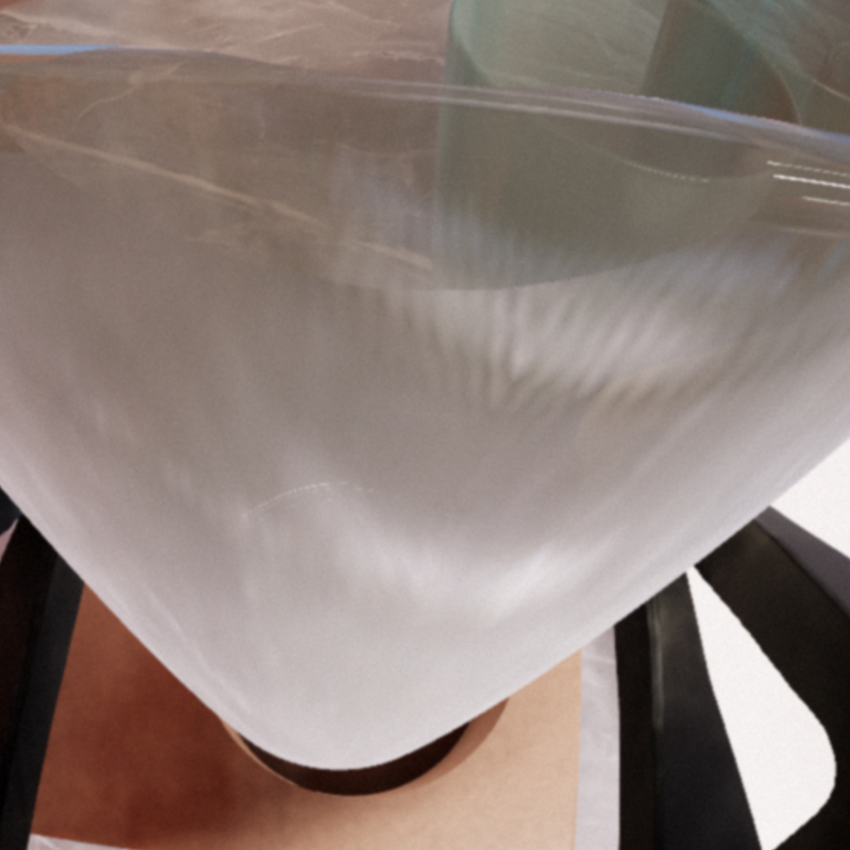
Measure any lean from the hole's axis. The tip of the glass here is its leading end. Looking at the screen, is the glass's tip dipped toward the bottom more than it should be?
Yes
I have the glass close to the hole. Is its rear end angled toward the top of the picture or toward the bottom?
Top
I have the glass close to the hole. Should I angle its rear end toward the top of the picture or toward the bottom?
Bottom
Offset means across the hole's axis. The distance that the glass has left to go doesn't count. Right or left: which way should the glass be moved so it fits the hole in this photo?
right
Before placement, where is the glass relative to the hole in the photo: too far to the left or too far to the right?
It's too far to the left.
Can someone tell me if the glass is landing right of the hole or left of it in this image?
It's landing left of it.
